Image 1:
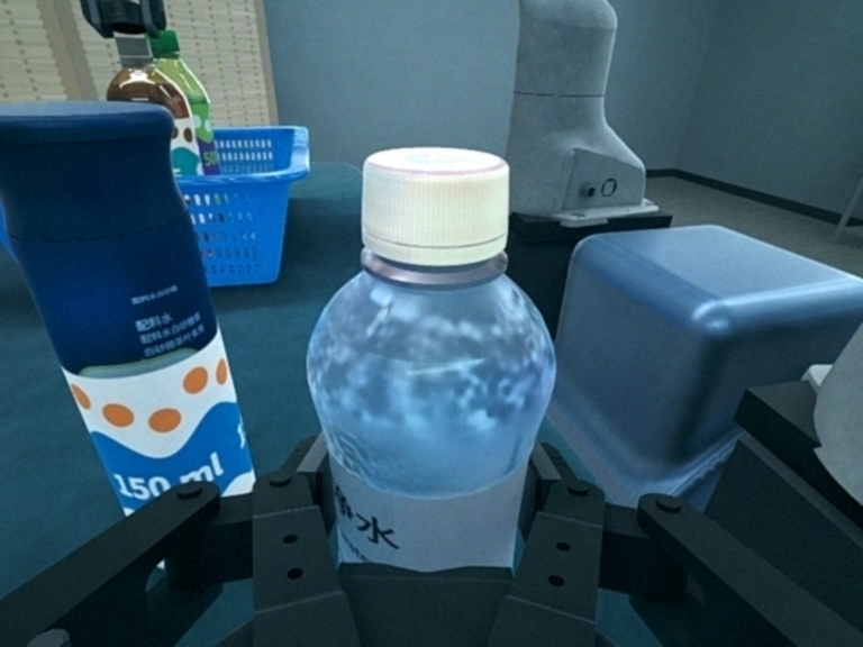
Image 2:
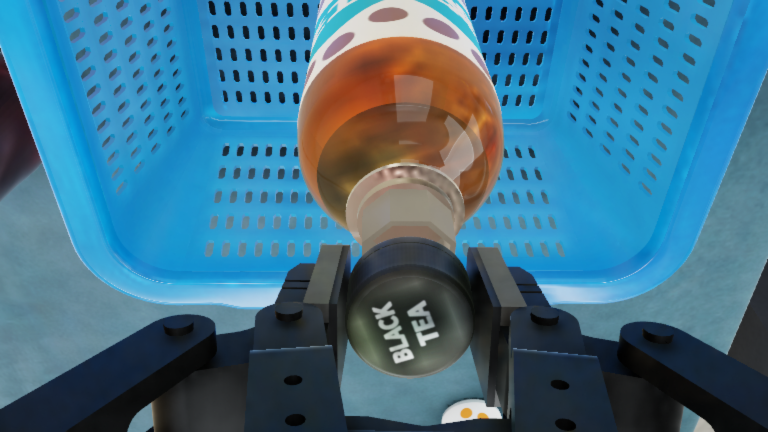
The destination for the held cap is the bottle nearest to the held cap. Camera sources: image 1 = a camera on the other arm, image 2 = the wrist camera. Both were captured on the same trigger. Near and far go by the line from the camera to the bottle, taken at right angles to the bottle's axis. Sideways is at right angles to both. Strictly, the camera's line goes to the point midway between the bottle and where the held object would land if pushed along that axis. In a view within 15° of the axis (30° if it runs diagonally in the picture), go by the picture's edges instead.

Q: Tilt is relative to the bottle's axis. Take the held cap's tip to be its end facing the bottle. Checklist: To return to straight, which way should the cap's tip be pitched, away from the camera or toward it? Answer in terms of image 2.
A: The tip should be pitched 15.4° toward the camera.
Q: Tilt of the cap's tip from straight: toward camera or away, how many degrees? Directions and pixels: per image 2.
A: Away, 15.4°
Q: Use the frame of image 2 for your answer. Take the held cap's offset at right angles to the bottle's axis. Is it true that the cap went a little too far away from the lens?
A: Yes
